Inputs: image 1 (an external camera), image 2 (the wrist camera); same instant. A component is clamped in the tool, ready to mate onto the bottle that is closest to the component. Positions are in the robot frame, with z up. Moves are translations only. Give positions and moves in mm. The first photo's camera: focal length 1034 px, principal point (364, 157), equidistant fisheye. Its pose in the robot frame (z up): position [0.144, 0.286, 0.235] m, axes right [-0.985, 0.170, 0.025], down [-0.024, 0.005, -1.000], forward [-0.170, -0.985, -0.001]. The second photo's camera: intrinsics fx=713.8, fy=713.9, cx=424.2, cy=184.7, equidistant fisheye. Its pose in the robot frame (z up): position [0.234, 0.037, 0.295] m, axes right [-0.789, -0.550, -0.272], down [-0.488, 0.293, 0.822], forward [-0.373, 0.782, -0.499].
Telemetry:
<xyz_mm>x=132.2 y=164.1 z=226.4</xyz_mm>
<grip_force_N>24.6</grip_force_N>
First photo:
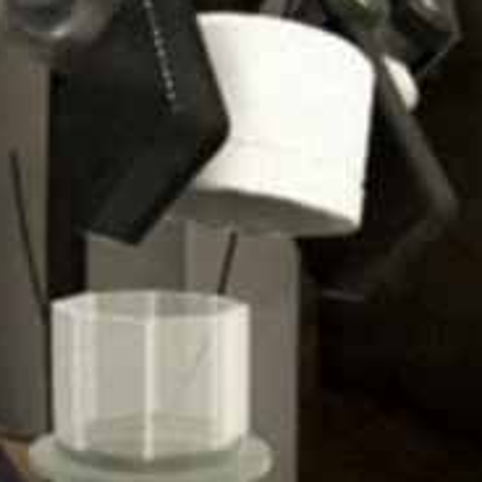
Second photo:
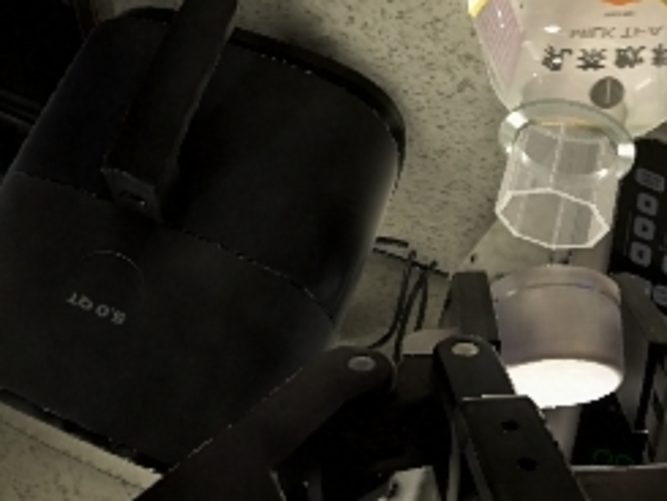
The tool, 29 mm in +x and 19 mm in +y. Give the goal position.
x=161.2 y=183.1 z=226.4

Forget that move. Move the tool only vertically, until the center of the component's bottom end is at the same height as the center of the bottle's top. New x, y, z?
x=132.2 y=164.1 z=213.8
